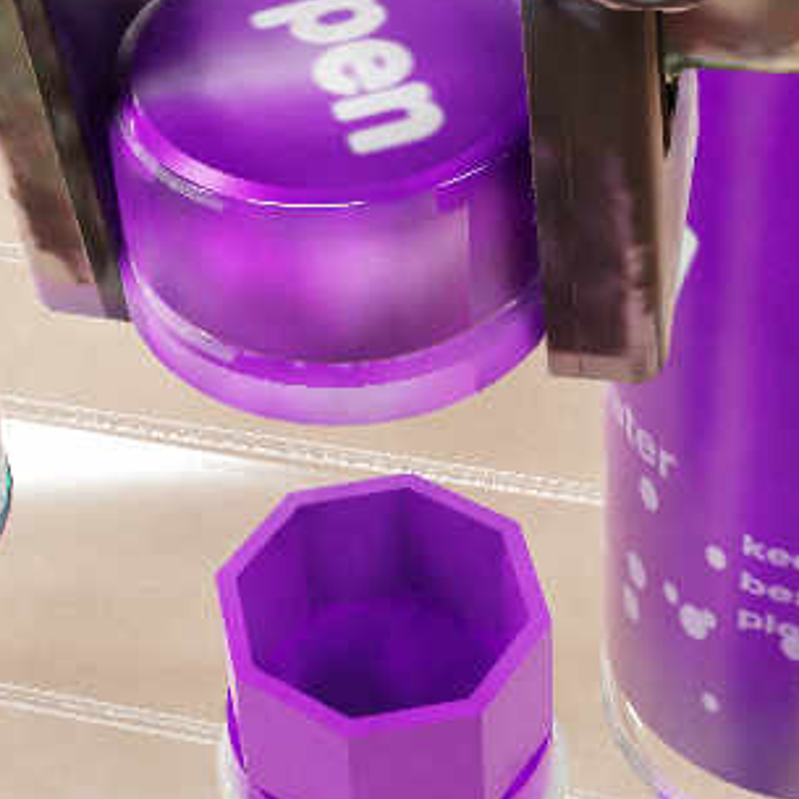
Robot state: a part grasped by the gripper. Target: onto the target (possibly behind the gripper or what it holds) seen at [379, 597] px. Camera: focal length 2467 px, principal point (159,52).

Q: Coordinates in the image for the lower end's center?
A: (344,259)
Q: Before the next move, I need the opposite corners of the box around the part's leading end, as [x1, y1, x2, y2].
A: [123, 113, 571, 426]
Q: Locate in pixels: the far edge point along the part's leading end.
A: (334,113)
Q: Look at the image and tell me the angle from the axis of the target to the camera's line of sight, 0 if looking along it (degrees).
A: 40.0 degrees
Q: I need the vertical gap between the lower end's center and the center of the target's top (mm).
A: 28 mm
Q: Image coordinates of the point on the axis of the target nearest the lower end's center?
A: (359,307)
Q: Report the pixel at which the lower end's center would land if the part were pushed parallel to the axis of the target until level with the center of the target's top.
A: (365,547)
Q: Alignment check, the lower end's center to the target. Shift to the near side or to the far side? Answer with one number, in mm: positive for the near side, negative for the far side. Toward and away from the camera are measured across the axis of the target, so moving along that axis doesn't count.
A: +5
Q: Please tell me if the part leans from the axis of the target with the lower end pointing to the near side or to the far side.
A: far side
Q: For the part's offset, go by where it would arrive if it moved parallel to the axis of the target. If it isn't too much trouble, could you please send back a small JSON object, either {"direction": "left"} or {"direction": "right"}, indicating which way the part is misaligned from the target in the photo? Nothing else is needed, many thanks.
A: {"direction": "left"}
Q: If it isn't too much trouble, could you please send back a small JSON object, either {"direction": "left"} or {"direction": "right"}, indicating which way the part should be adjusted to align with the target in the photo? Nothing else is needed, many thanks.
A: {"direction": "right"}
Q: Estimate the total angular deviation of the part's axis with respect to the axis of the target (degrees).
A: 1.6 degrees
